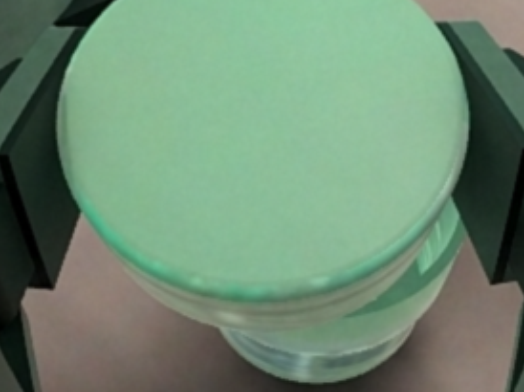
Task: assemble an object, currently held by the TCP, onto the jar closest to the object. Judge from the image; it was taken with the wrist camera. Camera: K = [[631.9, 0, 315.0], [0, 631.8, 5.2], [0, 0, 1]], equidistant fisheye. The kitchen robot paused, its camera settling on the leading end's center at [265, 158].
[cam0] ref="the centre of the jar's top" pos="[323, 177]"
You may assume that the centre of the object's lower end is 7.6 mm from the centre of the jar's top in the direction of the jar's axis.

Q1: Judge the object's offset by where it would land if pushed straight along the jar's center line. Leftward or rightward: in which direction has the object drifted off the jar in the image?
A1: Leftward

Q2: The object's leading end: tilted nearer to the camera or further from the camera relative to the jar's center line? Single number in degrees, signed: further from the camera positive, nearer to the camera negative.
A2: +9

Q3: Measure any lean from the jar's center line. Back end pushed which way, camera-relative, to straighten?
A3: Away from the camera.

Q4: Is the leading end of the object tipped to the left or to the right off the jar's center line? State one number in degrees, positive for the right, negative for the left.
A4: 0

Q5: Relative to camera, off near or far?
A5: Near

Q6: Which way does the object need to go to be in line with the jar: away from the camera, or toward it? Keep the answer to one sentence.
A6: It needs to go away from the camera.

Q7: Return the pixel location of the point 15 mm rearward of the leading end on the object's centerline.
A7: [261, 108]

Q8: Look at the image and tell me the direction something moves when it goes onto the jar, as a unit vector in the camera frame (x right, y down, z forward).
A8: [-0.03, 0.77, 0.64]

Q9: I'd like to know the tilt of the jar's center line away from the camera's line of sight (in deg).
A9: 35°

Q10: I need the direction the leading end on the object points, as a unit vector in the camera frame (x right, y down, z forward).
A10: [-0.04, 0.66, 0.75]

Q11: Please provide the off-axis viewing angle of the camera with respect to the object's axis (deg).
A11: 27°

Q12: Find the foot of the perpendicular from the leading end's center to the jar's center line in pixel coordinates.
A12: [325, 150]

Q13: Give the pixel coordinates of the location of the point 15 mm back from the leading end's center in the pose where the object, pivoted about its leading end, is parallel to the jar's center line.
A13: [262, 94]

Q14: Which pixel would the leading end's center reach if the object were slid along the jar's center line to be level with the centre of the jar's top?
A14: [266, 185]

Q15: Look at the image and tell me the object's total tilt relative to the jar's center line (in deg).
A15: 9°
